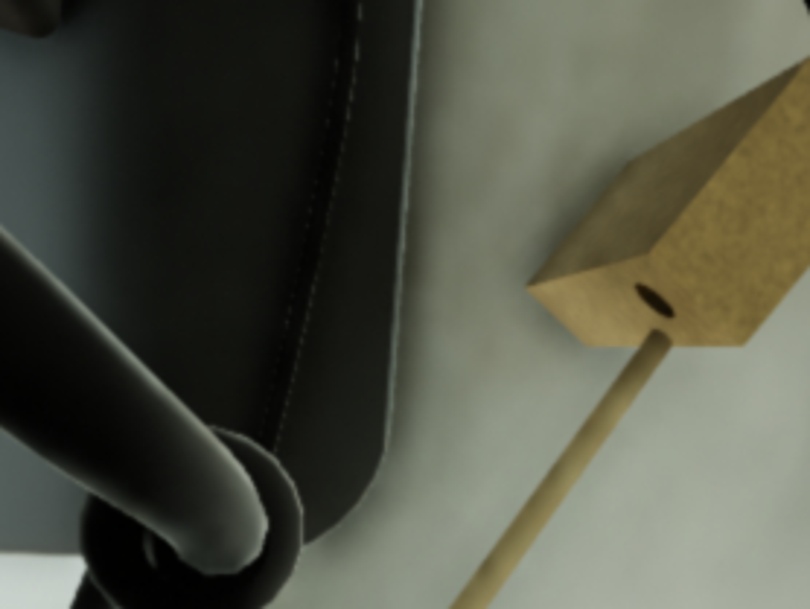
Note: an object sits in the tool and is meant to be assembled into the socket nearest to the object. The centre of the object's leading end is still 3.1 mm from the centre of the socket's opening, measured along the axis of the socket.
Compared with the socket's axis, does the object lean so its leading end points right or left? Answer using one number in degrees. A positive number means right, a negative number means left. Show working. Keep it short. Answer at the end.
Leading end at (661, 338)
30 mm back along its center line: (555, 486)
If it were straight, that would be at (542, 482)
The difference has a component of 11.6 px right
At about 6.36 px/mm, that's 11.6 / 6.36 = 1.8 mm
Its back end leans asin(1.8 / 30) = 3° that way, so its leading end points left
Answer: -3
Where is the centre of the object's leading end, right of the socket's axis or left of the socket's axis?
Right
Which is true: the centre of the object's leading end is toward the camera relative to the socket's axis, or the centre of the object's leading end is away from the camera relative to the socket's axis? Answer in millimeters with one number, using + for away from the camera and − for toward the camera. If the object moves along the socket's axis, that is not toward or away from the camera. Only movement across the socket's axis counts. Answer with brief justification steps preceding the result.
Leading end at (661, 338), socket at (654, 301)
Gap along the axis ≈ 3.1 mm
Pushed straight in, it lands at (674, 323)
Its miss has a component of 4.2 px away from the camera
Scale that way ≈ 1.8 px/mm
Offset = 4.2 / 1.8 = 2.3 mm
Answer: 2.3
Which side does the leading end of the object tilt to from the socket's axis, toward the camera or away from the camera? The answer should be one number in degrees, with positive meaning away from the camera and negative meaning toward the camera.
10
